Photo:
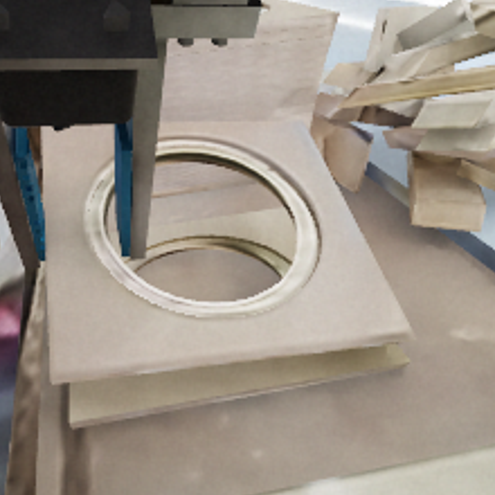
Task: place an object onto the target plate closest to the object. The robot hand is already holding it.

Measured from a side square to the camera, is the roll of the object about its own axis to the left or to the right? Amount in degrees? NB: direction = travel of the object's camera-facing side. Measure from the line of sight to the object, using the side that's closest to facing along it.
22° right
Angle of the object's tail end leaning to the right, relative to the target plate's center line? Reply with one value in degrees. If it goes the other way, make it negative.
10
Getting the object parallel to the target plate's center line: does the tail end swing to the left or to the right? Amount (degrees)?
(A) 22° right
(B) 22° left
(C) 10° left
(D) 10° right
C
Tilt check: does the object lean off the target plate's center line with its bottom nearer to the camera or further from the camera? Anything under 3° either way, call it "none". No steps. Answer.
further
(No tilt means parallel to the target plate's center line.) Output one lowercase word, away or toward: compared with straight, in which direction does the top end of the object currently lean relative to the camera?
toward
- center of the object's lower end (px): (203, 226)
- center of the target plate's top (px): (204, 287)
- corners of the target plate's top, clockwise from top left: (67, 238), (284, 206), (413, 362), (67, 424)
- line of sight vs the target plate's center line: 53°
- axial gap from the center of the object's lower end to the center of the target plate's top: 32 mm
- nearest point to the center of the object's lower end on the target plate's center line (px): (203, 225)
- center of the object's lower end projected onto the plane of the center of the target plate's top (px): (203, 288)
